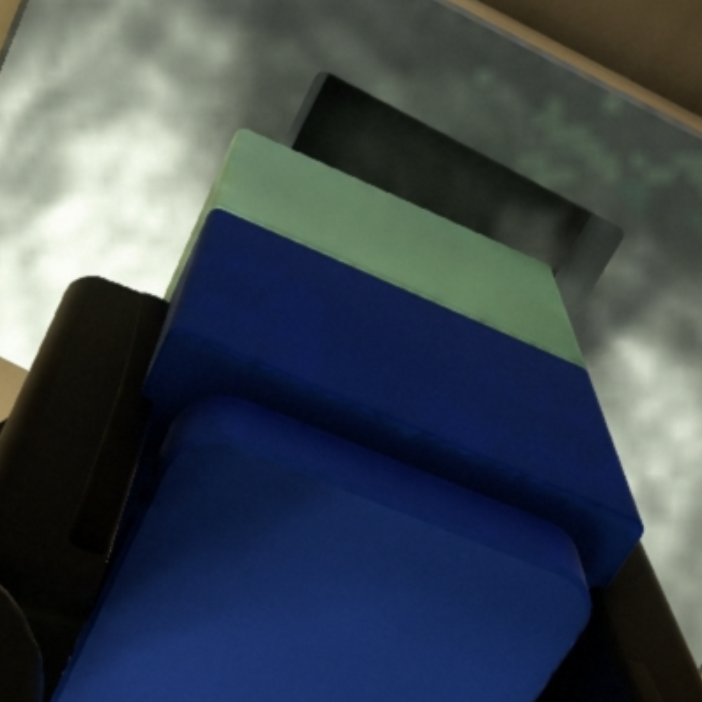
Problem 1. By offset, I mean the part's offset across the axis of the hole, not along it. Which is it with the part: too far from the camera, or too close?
Too far from the camera, 3.8 mm.
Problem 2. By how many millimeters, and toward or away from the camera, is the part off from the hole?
3.8 mm away from the camera.
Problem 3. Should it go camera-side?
Yes.
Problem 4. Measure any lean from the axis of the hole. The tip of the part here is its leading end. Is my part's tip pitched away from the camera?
No.
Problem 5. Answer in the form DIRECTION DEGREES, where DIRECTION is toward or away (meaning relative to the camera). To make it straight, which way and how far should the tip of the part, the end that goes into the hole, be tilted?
away 5
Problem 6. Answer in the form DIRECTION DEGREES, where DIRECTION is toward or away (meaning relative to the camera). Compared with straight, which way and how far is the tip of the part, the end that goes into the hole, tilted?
toward 5
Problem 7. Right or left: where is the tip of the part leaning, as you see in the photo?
left
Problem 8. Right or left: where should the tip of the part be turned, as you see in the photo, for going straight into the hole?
right
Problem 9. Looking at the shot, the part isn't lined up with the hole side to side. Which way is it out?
Left
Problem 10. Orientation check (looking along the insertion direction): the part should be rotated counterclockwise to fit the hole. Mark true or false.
False
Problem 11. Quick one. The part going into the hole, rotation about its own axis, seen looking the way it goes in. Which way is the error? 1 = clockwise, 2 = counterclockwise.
2
